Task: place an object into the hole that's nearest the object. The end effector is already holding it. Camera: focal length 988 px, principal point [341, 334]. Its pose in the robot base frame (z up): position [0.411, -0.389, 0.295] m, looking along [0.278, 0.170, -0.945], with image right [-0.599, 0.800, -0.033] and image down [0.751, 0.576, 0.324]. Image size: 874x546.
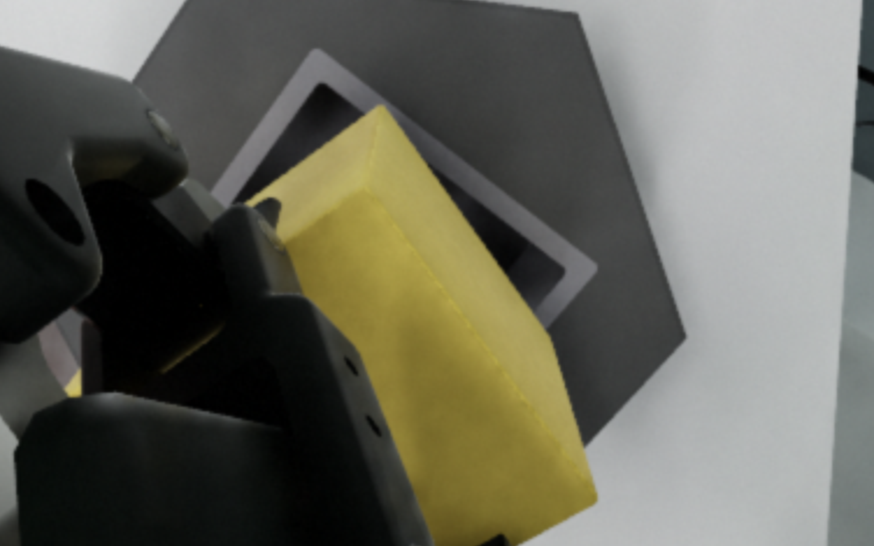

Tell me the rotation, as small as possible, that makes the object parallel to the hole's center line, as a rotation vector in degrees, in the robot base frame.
[1, -5, 0]
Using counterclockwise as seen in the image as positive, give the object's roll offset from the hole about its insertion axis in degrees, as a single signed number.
-16.6
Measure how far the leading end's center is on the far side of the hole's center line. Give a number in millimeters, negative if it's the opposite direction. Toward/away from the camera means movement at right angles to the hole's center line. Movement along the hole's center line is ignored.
-0.6
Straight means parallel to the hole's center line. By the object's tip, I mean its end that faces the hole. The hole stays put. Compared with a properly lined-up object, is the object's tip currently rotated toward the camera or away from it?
The tip is rotated 4.5° toward the camera.
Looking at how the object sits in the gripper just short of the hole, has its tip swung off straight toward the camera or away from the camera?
Its tip has swung 4.5° toward the camera.
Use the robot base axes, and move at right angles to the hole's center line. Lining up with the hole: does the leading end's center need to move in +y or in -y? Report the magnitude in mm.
+y, 0.6 mm
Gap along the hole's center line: 7.8 mm
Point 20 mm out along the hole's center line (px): [351, 326]
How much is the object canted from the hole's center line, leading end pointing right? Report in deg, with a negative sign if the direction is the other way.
2.1
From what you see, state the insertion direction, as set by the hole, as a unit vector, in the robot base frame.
[0.00, 0.00, -1.00]
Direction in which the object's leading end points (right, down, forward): [0.07, -0.39, 0.92]
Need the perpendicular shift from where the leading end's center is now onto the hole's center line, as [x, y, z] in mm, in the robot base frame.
[0.3, 0.6, 0.0]
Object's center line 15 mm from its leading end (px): [346, 333]
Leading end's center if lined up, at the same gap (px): [352, 308]
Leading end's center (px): [351, 305]
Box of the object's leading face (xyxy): [150, 101, 552, 477]
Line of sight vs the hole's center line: 16.8°
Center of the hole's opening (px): [353, 297]
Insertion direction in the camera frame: [0.03, -0.32, 0.95]
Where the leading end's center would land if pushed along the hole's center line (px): [352, 294]
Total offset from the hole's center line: 0.7 mm
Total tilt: 5.0°
